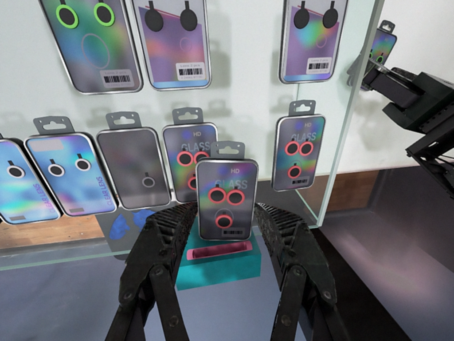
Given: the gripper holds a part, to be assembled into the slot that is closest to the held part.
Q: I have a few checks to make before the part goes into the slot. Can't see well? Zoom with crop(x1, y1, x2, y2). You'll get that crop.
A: crop(130, 140, 290, 300)
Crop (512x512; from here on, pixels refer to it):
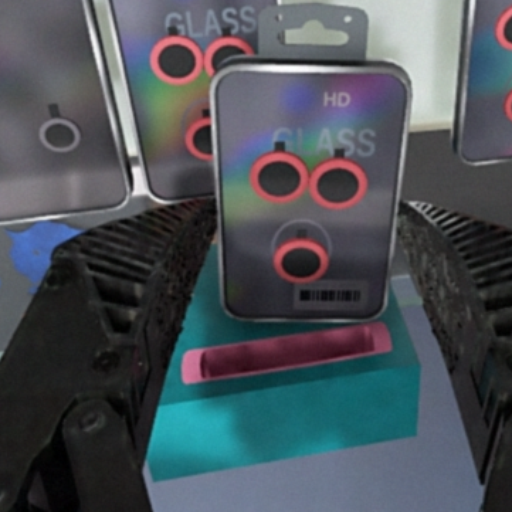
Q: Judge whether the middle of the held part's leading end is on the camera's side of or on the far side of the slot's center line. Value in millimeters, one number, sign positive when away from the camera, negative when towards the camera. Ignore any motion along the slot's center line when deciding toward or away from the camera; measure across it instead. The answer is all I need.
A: 10.0
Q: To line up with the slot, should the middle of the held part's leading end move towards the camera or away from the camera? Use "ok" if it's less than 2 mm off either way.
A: towards
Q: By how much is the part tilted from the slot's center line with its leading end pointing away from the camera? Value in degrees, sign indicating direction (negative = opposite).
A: -1
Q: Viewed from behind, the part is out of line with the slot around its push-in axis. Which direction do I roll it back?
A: Counterclockwise
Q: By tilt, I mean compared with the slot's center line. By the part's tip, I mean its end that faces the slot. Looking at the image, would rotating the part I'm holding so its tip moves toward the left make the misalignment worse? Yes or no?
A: Yes
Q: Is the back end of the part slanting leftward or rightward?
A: It slants rightward.
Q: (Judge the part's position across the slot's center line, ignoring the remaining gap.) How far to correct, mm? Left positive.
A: 6.2 mm
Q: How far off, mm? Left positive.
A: -6.2 mm
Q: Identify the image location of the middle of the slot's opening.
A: (287, 351)
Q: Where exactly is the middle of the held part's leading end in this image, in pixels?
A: (303, 313)
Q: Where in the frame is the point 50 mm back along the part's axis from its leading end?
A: (307, 191)
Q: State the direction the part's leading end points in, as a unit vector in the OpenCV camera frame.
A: [-0.03, 0.90, 0.43]
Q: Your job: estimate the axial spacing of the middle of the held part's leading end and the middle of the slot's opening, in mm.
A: 5.4 mm
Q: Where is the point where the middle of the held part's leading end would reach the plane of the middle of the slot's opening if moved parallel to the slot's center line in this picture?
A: (304, 325)
